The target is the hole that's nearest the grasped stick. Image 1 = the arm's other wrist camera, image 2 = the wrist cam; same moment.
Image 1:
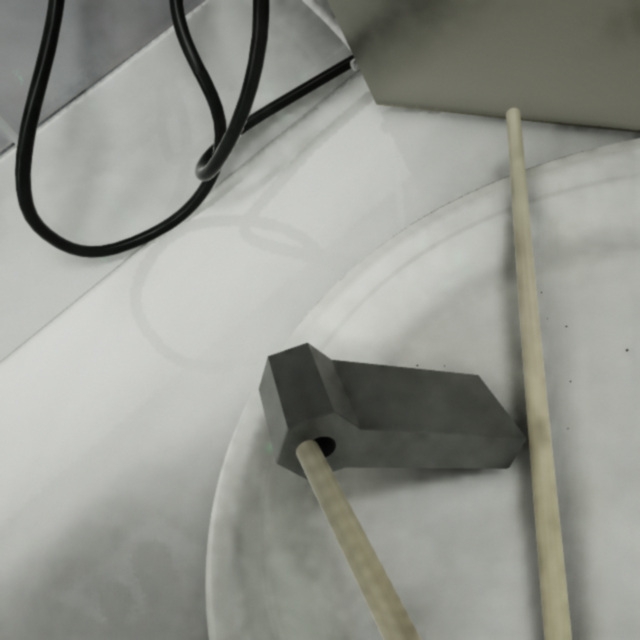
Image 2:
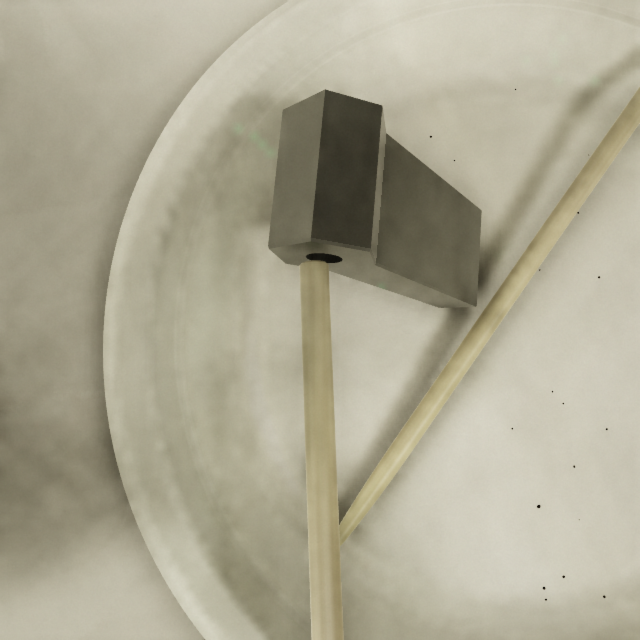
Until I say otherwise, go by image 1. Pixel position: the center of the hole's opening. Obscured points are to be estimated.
[321, 447]
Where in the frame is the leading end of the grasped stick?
[306, 448]
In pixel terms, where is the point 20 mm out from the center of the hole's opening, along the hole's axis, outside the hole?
[343, 515]
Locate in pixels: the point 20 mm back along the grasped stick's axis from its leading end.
[338, 511]
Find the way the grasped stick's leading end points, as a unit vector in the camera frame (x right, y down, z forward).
[-0.34, -0.46, 0.82]
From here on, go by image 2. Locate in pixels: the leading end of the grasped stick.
[313, 263]
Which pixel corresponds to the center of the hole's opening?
[324, 258]
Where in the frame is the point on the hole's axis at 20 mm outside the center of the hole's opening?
[314, 358]
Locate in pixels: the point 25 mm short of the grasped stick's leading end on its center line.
[318, 398]
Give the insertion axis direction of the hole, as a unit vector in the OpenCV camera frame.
[0.09, -0.99, 0.12]
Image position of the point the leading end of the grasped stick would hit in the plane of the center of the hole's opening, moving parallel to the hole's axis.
[315, 250]
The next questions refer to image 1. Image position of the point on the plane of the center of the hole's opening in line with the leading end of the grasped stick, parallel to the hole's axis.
[304, 441]
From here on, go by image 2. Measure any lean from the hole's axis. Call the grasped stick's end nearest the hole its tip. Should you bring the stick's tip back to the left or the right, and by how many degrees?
The right, 7°
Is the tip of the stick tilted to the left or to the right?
The tip is tilted to the left.
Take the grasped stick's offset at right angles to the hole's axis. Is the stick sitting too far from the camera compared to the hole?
No
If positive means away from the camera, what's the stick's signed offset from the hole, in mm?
-5 mm
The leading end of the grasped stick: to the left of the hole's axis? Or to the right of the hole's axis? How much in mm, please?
2 mm left
